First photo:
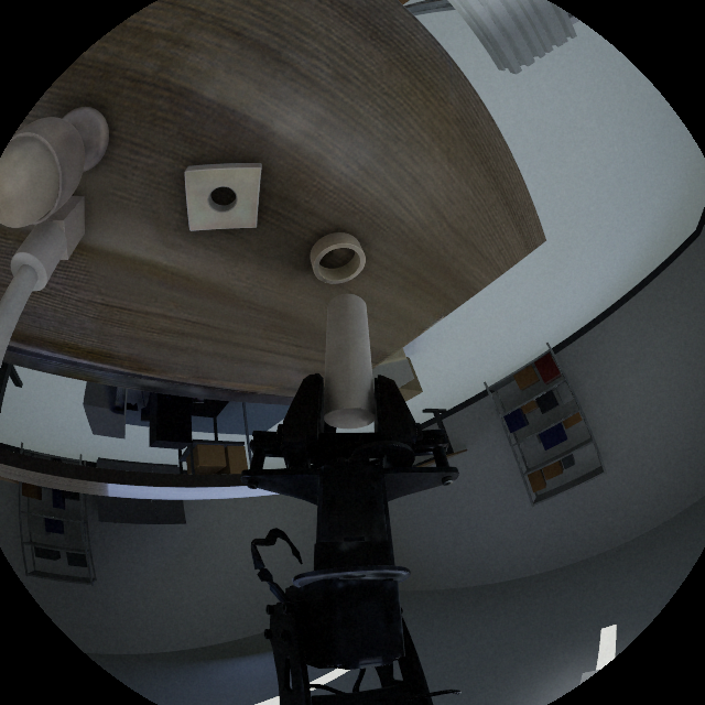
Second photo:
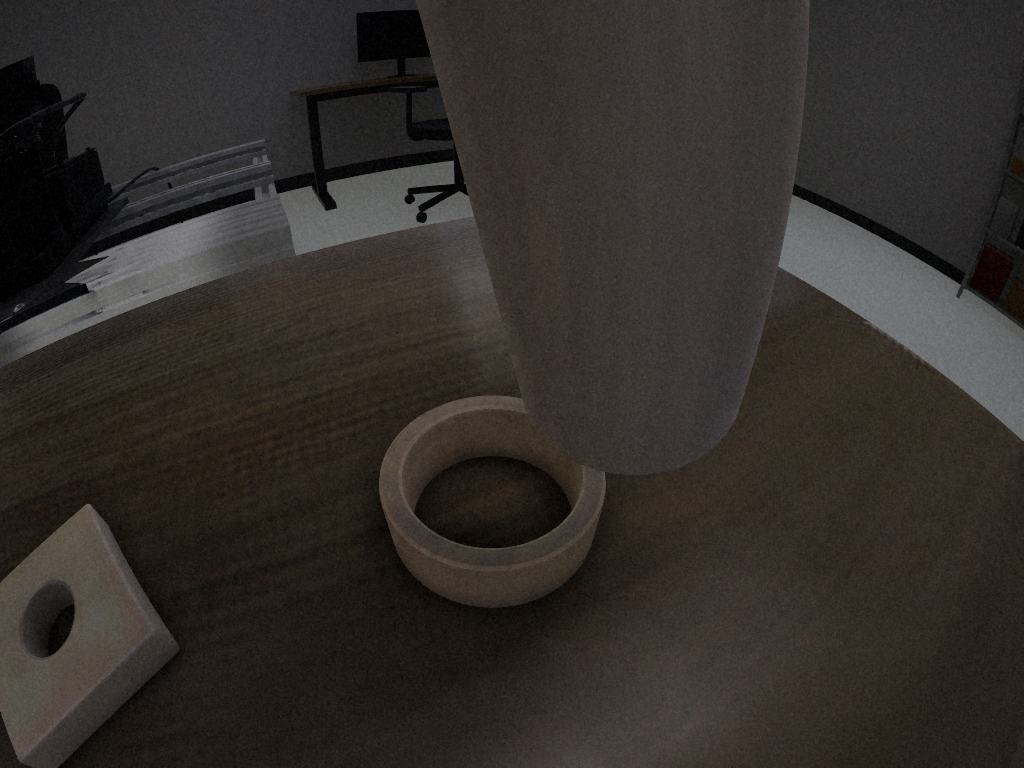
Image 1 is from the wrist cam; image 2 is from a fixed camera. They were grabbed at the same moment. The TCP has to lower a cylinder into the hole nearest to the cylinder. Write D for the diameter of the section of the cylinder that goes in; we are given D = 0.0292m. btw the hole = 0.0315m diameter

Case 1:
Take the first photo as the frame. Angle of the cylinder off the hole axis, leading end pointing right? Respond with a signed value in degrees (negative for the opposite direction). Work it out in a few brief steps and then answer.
Leading end at (347,308)
50 mm back along its center line: (347,362)
If it were straight, that would be at (365,365)
The difference has a component of 15.2 px left
At about 1.55 px/mm, that's 15.2 / 1.55 = 9.8 mm
Its rear end leans asin(9.8 / 50) = 11° that way, so its leading end points right
Answer: +11

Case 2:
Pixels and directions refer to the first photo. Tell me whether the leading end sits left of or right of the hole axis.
Left

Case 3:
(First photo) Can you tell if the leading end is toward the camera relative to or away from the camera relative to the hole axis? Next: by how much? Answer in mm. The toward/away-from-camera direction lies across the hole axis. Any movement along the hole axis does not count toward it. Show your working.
The first photo: leading end at (347,308), hole at (339,265)
The second photo: leading end at (632,377), hole at (492,467)
Let g be the gap along the axis, d the offset away from the first photo's camera, and s the offset to the right in the first photo
s ≈ -5.3 mm
In the first photo it looks 32.3 mm out along the axis: 0.68 g + 0.73 d + 0.01 s = 32.3
In the second photo it looks 18.3 mm across the axis (right is positive): 0.99 d + 0.15 s = 18.3
Solving: g = 26.9 mm, d = 19.3 mm
Answer: 19.3 mm away

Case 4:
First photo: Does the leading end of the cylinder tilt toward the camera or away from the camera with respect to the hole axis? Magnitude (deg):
10° away
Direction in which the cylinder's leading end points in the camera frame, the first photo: [-0.02, -0.79, 0.62]
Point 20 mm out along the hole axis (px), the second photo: (490,379)
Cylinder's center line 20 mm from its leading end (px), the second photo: (632,248)
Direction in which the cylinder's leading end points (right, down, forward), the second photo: [0.18, 0.64, 0.75]
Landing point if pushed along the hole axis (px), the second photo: (601,500)
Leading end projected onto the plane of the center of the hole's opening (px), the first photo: (339,283)
